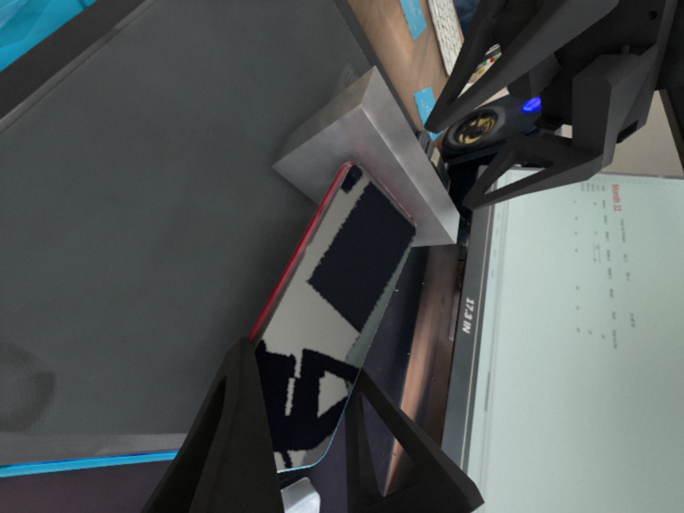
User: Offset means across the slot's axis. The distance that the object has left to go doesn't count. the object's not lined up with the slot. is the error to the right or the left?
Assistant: to the right

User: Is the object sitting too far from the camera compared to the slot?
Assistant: No

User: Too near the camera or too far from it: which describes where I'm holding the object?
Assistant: Too near the camera.

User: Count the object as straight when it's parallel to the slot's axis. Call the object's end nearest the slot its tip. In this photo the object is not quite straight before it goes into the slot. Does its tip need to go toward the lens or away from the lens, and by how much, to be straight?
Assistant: Away from the lens, 8°

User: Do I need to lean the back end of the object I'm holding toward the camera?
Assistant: Yes.

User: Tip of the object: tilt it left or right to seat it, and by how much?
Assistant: Left by 8°

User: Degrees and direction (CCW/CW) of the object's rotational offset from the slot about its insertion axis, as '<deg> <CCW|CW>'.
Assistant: 2 CCW

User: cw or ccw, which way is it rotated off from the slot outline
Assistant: ccw

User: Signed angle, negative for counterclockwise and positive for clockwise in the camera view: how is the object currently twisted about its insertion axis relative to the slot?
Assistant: -2°
